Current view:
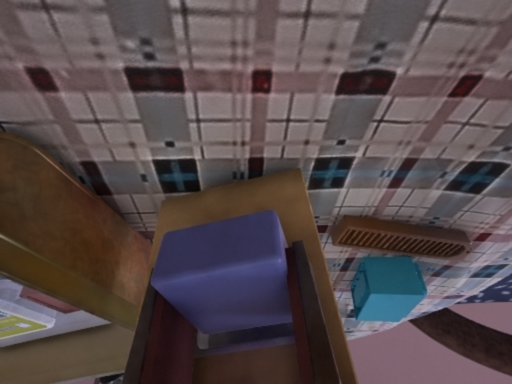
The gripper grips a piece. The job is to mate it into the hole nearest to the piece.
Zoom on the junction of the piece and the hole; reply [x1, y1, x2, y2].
[110, 134, 360, 384]
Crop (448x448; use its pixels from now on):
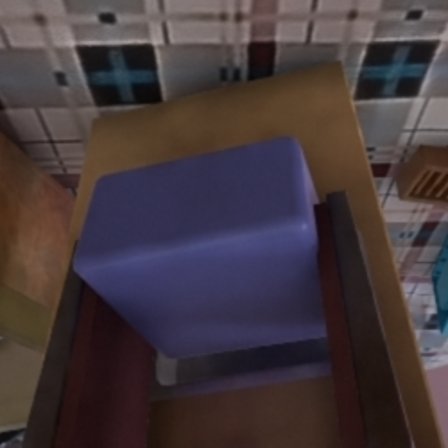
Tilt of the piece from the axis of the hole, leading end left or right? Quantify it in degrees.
1 deg right
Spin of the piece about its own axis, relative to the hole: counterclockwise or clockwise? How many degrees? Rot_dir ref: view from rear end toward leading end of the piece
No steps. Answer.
1 deg clockwise
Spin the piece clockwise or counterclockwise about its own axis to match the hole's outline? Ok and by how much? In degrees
1 deg counterclockwise
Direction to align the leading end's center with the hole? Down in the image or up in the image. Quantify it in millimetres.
0.3 mm down
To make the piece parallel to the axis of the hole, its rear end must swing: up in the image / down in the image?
down
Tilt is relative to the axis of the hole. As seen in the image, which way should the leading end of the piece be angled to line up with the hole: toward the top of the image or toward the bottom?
top
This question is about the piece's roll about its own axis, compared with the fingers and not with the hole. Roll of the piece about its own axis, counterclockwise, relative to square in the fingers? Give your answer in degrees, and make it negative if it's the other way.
0
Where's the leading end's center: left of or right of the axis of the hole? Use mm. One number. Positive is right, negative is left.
0.5
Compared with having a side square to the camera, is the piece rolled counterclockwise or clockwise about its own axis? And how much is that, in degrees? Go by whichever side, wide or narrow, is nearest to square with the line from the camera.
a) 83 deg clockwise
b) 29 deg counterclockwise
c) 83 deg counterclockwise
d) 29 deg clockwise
d
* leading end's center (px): (252, 303)
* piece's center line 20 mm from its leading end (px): (224, 257)
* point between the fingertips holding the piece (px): (225, 250)
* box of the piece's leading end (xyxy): [164, 248, 348, 363]
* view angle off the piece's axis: 30 deg
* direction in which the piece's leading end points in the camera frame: [0.26, 0.71, 0.65]
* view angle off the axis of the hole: 24 deg
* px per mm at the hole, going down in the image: 4.6
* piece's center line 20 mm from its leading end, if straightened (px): (224, 267)
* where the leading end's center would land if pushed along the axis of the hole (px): (255, 307)
